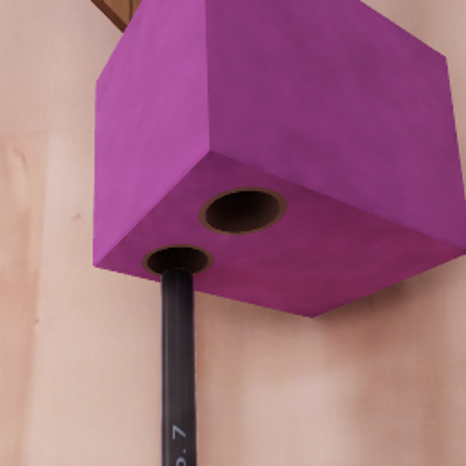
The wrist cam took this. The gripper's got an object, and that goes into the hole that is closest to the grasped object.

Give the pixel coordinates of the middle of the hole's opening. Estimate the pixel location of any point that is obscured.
(177, 262)
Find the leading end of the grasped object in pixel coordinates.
(176, 270)
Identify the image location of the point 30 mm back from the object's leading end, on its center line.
(178, 405)
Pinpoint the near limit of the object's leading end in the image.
(176, 263)
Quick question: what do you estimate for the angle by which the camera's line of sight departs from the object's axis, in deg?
66°
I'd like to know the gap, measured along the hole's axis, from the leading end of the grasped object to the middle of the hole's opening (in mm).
0.2 mm
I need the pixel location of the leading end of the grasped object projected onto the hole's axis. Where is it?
(177, 263)
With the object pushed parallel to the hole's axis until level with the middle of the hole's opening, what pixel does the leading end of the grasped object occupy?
(176, 269)
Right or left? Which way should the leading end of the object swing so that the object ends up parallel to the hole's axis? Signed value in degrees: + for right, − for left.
0
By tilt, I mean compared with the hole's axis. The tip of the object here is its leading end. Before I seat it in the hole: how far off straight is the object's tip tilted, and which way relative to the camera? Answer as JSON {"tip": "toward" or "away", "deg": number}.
{"tip": "toward", "deg": 2}
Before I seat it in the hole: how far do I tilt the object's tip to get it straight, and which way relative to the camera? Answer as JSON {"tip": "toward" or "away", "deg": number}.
{"tip": "away", "deg": 2}
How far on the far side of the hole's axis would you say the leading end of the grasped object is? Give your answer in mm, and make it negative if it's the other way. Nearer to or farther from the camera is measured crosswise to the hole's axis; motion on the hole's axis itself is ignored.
3.2
